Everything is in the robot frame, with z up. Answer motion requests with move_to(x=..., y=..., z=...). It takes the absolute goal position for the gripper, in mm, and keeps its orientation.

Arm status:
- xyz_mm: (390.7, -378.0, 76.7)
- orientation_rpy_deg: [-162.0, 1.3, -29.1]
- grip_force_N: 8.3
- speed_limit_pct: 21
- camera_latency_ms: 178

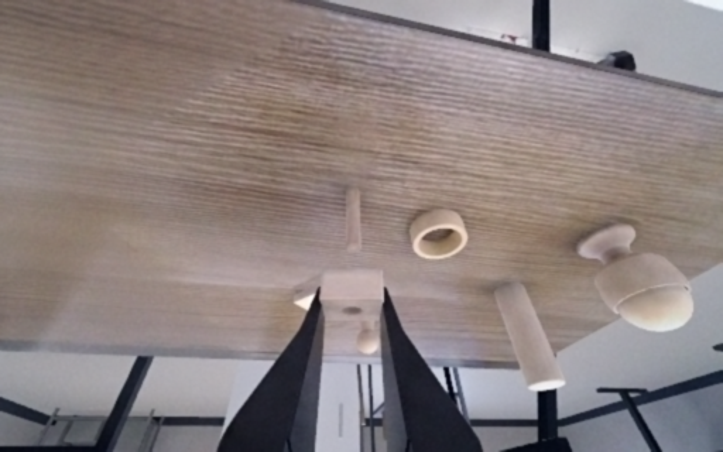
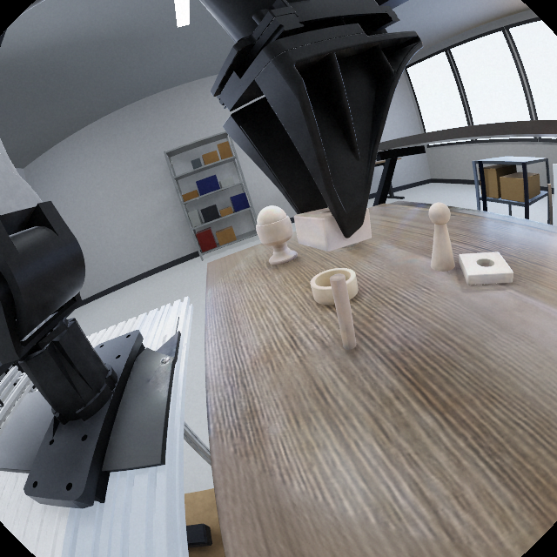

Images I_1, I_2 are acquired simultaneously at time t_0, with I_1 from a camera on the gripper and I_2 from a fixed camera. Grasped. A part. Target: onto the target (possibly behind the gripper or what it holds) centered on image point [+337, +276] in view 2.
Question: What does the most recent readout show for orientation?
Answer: [-162.0, 1.3, -29.1]

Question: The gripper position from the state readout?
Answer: (390.7, -378.0, 76.7)

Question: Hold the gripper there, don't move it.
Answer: move_to(x=390.7, y=-378.0, z=76.7)
